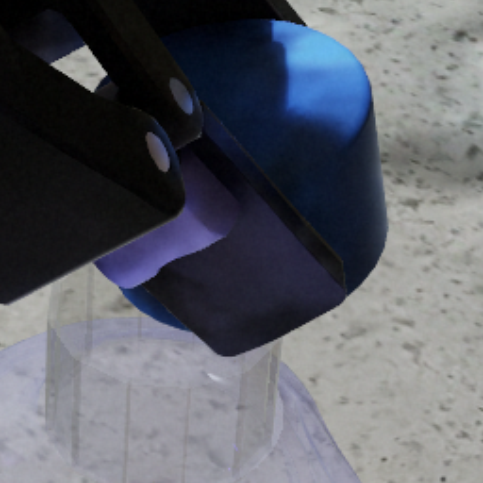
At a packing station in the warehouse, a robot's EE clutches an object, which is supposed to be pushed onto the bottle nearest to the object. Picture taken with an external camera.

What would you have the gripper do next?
Swing the object's upper end 11° to the right and 3° further from the camera, pivoting on its lower end. Move the object 11.5 mm to the left and 5.7 mm nearer to the camera. Then guide it straight on.
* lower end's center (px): [248, 243]
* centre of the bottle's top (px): [166, 308]
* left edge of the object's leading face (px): [110, 253]
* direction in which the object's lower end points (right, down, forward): [0.18, 0.73, 0.66]
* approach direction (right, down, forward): [-0.02, 0.76, 0.65]
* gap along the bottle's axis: 9.0 mm
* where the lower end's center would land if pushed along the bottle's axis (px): [244, 289]
